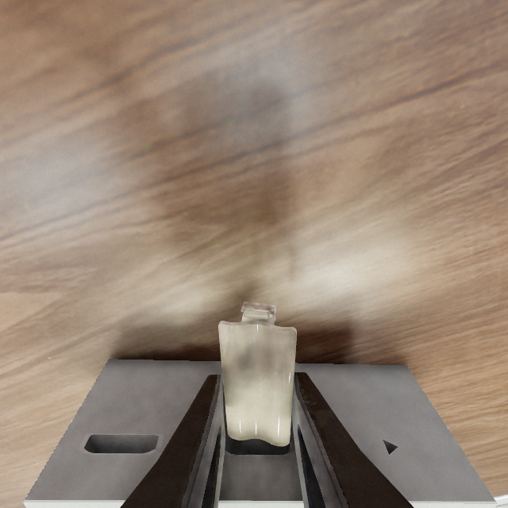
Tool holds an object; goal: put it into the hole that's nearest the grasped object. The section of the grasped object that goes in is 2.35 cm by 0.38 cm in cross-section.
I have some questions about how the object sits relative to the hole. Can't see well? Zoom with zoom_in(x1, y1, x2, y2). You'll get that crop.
zoom_in(180, 290, 390, 500)
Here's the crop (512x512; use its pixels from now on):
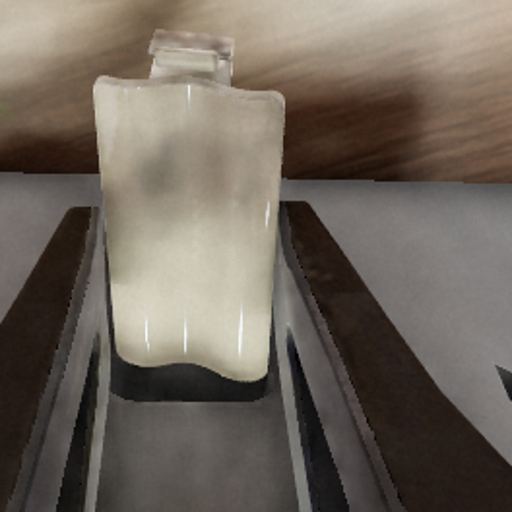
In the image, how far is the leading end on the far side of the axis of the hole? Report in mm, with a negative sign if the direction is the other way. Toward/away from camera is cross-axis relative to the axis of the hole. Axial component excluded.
0.0
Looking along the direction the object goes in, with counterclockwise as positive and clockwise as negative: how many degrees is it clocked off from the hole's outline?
-10°
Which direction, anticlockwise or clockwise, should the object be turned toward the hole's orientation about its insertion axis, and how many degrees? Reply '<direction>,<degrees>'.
anticlockwise,10
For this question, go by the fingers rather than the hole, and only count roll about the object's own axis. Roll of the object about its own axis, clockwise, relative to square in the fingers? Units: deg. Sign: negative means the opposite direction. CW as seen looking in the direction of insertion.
10
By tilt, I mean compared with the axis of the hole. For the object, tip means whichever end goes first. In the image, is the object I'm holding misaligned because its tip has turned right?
Yes
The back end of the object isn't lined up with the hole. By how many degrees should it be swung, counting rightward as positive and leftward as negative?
+4°
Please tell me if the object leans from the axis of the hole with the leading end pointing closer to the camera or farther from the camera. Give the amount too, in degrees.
1 deg farther
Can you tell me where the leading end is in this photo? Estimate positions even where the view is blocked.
x=191, y=368
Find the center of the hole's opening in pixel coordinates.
x=190, y=378
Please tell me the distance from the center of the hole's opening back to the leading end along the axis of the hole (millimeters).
2.6
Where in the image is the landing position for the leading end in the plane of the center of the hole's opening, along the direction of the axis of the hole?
x=190, y=378
